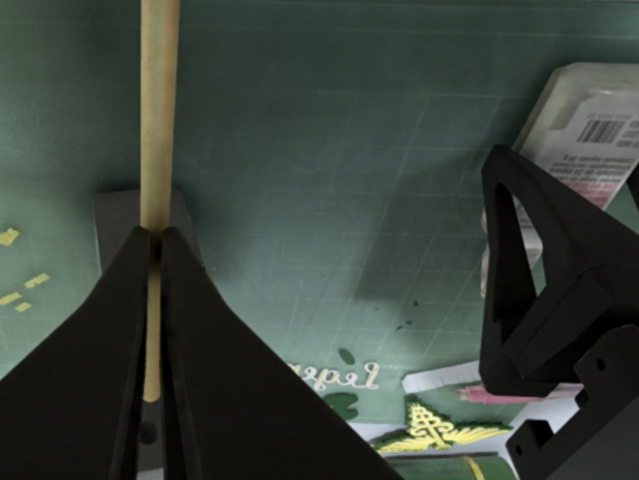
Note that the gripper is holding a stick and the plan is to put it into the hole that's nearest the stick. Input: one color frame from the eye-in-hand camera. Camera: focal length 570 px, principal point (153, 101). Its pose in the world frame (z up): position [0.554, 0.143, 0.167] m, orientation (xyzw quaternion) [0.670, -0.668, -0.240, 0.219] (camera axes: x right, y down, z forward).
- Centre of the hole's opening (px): (147, 432)
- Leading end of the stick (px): (150, 392)
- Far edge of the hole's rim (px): (147, 421)
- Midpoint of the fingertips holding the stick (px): (155, 251)
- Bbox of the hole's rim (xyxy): [136, 421, 158, 444]
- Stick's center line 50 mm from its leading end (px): (153, 276)
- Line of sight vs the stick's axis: 25 deg
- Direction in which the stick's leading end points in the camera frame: [-0.02, 0.79, 0.61]
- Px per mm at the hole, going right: 3.6
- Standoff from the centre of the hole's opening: 19.7 mm
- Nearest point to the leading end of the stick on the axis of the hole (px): (147, 399)
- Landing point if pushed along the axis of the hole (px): (149, 425)

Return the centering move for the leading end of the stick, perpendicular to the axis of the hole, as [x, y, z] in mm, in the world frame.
[0.0, 0.6, 1.9]

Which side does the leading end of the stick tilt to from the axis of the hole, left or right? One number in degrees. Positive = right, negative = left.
0

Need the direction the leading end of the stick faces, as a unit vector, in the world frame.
[-1.00, 0.02, 0.01]

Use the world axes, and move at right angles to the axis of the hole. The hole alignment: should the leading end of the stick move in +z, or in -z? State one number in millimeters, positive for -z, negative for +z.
-1.9

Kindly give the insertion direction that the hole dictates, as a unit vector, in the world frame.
[-1.00, 0.02, 0.00]

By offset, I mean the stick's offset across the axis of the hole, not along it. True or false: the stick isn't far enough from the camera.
False

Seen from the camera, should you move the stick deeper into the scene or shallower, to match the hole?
Shallower

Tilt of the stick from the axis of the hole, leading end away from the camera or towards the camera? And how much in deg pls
0 deg
